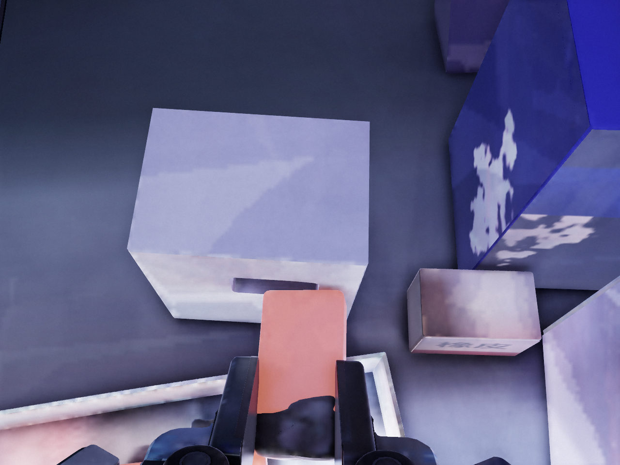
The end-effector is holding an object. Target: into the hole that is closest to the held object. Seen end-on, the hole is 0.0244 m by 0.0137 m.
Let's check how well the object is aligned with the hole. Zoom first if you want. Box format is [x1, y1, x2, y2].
[210, 175, 500, 465]
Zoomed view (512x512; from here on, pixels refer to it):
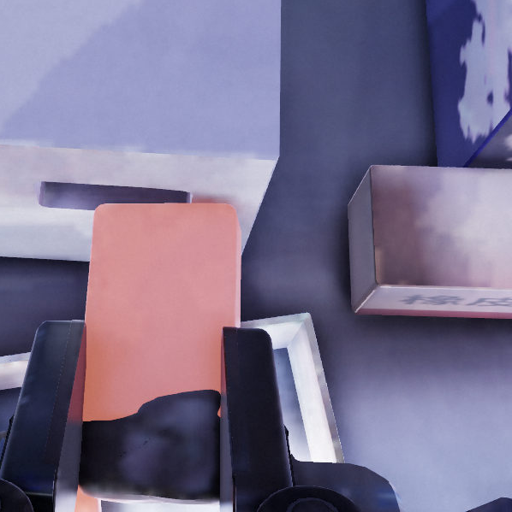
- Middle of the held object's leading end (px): (168, 212)
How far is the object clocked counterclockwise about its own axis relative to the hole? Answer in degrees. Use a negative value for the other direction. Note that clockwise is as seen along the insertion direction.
+10
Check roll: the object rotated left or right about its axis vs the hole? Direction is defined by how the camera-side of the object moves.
Left
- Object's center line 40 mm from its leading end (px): (156, 477)
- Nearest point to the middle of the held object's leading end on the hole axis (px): (113, 205)
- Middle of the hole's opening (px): (113, 199)
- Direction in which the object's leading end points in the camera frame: [0.04, -0.89, 0.45]
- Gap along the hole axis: 1.0 mm
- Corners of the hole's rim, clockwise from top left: (32, 180), (193, 190), (188, 216), (39, 207)
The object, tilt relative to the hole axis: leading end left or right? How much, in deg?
0°
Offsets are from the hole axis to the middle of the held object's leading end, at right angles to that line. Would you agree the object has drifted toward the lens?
No
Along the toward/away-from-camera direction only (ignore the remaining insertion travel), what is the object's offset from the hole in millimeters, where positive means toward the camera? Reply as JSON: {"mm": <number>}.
{"mm": -1.9}
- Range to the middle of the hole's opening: 16.4 cm
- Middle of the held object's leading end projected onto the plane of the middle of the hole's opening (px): (169, 206)
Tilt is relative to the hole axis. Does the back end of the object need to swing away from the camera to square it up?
Yes
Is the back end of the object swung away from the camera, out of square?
No
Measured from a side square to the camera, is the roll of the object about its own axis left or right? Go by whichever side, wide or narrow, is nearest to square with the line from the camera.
Left
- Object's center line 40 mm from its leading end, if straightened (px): (154, 479)
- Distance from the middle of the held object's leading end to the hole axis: 9.0 mm
